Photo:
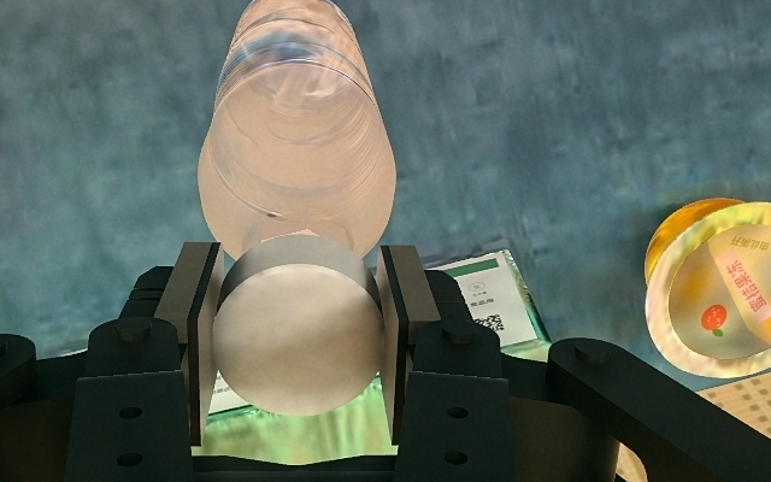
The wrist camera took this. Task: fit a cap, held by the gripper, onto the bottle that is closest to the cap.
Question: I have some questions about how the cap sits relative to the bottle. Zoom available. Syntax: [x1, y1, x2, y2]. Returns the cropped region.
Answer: [140, 80, 440, 380]
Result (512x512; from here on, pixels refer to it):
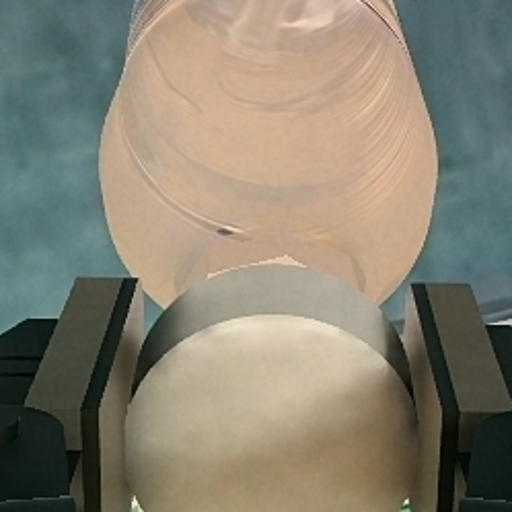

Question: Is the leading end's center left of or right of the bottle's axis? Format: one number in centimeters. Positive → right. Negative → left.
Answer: 0.01

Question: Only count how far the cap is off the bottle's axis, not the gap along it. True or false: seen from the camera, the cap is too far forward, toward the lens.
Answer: True

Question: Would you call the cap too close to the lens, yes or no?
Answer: Yes
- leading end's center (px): (273, 391)
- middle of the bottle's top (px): (272, 347)
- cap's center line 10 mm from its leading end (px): (273, 435)
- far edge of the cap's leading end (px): (274, 510)
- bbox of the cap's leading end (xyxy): [134, 264, 410, 509]
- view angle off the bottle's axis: 27 degrees
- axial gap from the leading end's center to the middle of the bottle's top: 2.09 cm
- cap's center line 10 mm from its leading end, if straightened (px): (274, 437)
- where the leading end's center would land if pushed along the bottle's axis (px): (272, 308)
